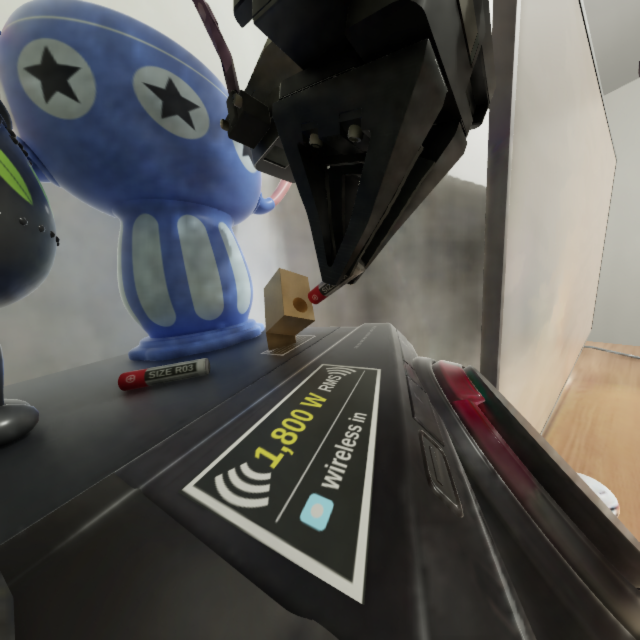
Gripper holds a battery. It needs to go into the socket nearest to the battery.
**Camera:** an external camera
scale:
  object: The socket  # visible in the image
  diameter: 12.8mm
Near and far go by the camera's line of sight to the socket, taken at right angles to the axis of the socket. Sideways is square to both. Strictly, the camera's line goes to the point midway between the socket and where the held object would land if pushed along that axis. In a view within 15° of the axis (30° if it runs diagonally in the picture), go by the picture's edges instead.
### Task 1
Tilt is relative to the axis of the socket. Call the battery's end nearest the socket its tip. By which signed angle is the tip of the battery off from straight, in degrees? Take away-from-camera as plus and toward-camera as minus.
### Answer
+2°
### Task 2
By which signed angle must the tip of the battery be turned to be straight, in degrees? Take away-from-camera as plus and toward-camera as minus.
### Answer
-2°
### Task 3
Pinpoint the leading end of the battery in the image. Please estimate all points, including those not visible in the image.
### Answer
(312, 298)
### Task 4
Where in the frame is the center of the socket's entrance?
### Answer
(300, 304)
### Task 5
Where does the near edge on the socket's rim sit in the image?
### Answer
(295, 309)
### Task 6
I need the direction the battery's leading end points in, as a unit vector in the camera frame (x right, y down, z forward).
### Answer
[-0.61, 0.37, 0.70]
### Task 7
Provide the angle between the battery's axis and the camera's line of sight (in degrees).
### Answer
47
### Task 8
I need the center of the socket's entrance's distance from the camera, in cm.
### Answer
14.7 cm
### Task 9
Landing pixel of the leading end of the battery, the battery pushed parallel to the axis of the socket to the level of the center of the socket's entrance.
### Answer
(303, 306)
